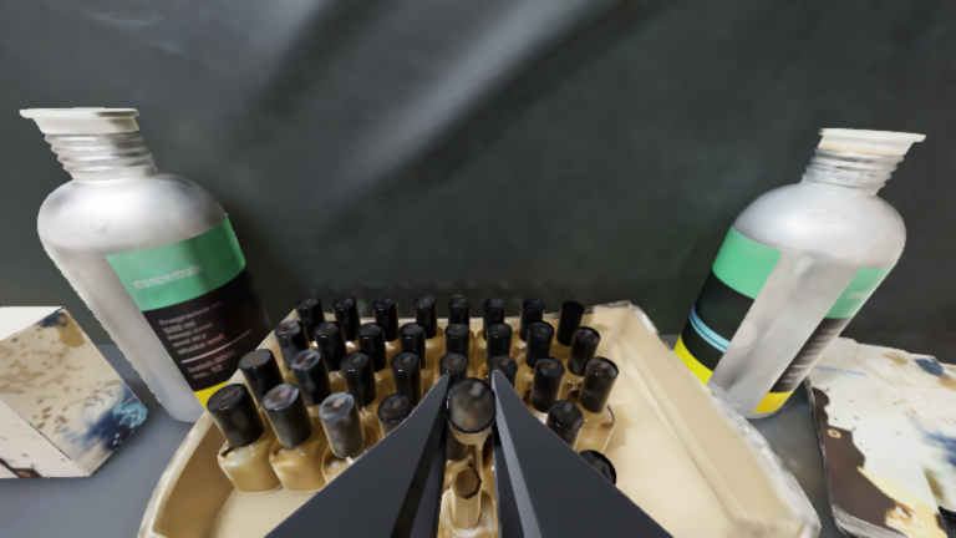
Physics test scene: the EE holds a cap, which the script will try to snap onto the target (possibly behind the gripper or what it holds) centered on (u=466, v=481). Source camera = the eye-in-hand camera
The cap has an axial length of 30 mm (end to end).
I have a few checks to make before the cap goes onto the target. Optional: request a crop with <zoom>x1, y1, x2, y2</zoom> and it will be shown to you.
<zoom>310, 268, 580, 538</zoom>
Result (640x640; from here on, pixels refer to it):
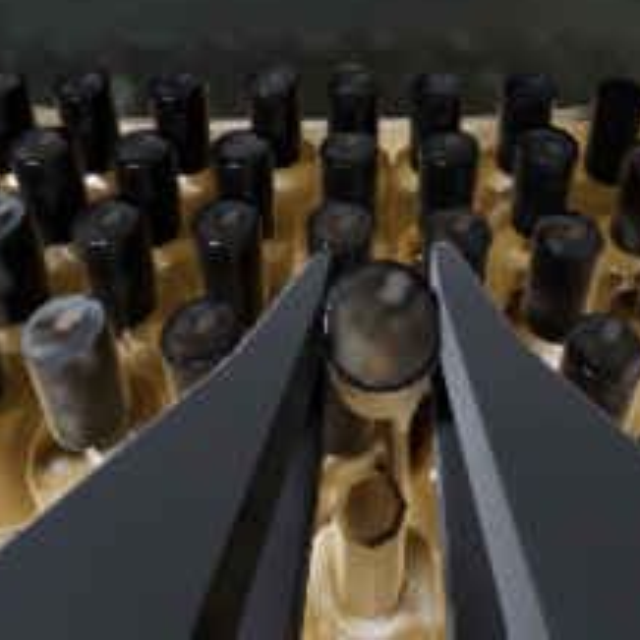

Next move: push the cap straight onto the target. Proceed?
No. Swing the cap's back end 25° away from the viewer, pivoting on its lower end. Move the cap 1.4 mm to the left and 9.9 mm toward the viewer. Then push it straight on.

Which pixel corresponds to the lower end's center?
[381, 362]

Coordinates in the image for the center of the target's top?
[370, 507]

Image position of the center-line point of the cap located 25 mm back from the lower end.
[382, 328]

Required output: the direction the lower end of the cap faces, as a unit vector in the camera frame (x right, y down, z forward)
[-0.02, 0.58, 0.81]

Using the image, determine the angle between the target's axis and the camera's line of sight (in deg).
25°

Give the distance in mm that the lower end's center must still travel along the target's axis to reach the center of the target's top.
22.6 mm

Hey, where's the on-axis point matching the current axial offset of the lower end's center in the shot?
[370, 425]

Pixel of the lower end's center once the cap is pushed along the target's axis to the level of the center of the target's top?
[379, 443]
